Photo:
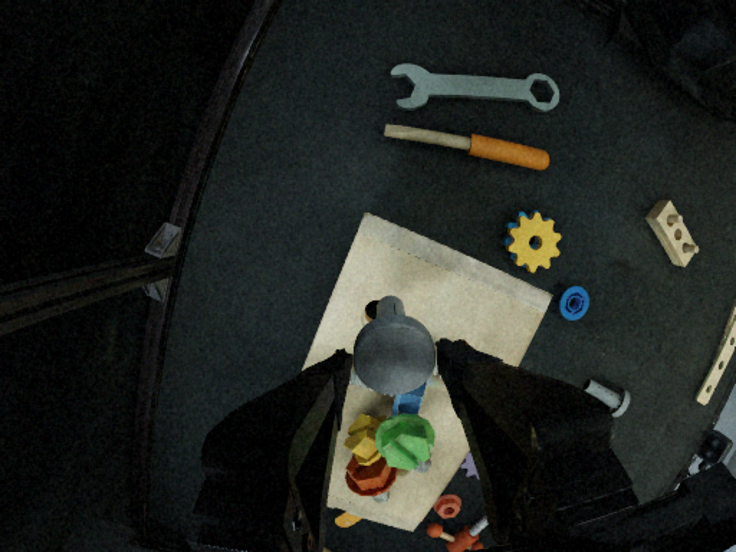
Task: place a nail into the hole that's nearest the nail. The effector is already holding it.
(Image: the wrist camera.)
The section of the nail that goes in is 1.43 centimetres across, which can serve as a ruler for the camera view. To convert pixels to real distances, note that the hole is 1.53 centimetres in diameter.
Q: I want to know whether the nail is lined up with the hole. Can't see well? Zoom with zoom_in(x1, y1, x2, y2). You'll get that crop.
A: zoom_in(310, 240, 460, 390)
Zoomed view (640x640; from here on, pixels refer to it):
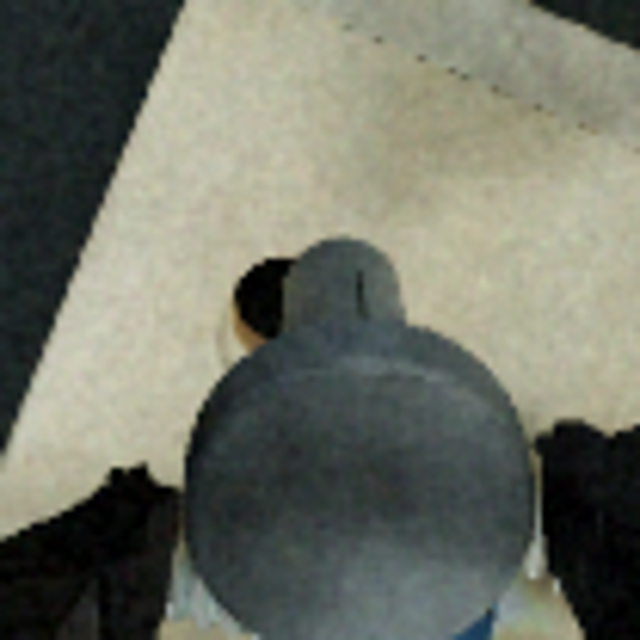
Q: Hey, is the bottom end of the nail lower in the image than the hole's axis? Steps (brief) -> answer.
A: Leading end at [341, 289], hole at [285, 311]
Gap along the axis ≈ 23.0 mm
Pushed straight in, it lands at [337, 249]
Its miss has a component of 62.3 px toward the top of the picture
Scale that way ≈ 7.19 px/mm
Offset = 62.3 / 7.19 = 8.7 mm
Answer: No
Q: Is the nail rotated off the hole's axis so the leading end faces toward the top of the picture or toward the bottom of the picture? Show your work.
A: Leading end at [341, 289]
50 mm back along its center line: [358, 497]
If it were straight, that would be at [354, 418]
The difference has a component of 82.0 px toward the bottom of the picture
At about 10.23 px/mm, that's 82.0 / 10.23 = 8.0 mm
Its rear end leans asin(8.0 / 50) = 9° that way, so its leading end points toward the top of the picture
Answer: Up
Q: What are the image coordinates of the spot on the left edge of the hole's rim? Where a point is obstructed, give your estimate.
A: [229, 311]
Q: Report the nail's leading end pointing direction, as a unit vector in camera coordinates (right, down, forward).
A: [0.02, -0.31, 0.95]
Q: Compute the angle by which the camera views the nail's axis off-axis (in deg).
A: 23°
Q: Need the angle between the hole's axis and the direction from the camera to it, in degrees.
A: 14°
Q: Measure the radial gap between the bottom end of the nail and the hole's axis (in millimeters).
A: 11.1 mm
